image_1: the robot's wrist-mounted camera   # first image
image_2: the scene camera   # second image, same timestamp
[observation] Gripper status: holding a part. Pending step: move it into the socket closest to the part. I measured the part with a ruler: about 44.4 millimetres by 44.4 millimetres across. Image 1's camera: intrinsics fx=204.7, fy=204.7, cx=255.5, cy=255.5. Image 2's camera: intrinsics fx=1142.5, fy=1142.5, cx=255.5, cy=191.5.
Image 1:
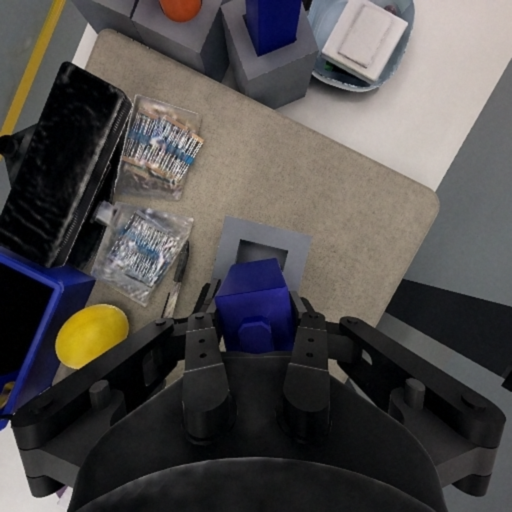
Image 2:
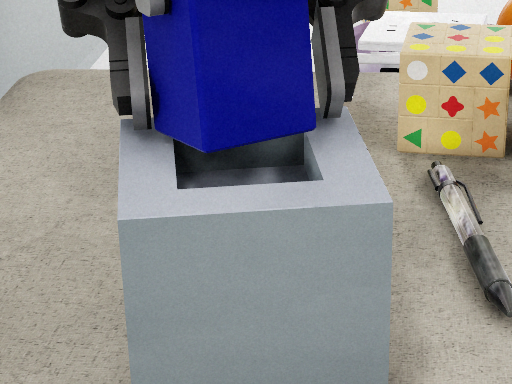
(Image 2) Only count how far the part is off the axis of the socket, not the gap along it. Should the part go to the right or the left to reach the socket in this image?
The right
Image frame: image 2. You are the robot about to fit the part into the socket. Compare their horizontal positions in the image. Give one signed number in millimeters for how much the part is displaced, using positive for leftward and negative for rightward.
+3.3 mm
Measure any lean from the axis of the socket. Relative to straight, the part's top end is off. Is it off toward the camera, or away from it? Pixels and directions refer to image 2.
away
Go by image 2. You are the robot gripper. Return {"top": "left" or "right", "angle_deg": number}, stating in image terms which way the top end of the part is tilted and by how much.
{"top": "left", "angle_deg": 3}
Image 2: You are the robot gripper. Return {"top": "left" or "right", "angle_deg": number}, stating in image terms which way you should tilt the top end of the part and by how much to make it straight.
{"top": "right", "angle_deg": 3}
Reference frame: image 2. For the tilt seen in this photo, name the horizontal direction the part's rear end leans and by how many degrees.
Left, 3°
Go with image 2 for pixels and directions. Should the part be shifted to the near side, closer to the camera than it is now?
Yes
